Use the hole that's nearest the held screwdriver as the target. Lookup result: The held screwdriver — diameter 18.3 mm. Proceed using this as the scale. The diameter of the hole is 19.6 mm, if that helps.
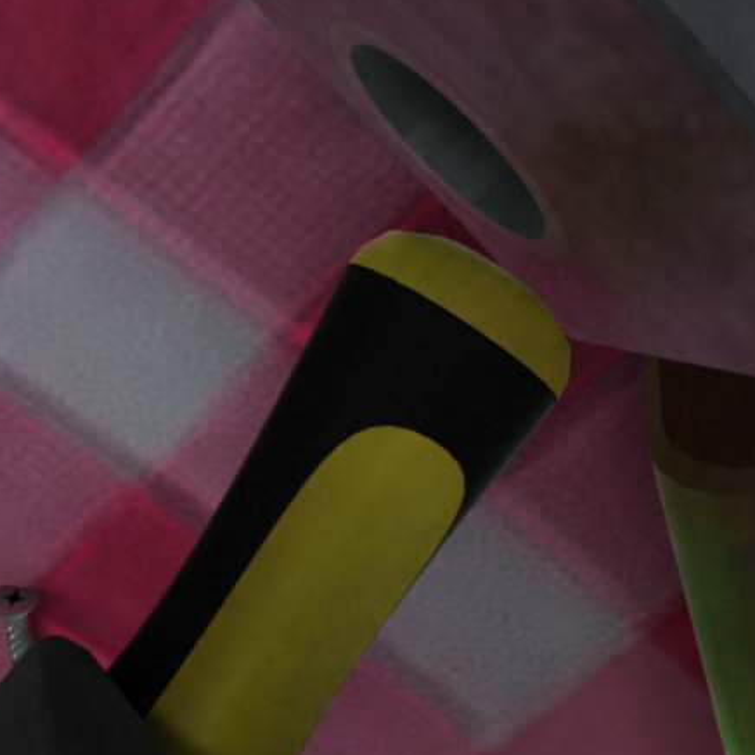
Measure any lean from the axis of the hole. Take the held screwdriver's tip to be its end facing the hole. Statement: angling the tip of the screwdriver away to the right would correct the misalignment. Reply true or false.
true

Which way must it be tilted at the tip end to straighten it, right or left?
right

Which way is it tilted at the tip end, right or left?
left

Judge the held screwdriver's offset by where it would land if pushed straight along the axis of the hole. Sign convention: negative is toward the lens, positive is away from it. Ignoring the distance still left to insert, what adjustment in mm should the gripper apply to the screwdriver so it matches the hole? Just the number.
-2

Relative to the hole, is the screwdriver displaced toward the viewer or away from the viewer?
Away from the viewer

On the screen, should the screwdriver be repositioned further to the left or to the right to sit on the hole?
It should be repositioned further to the left.
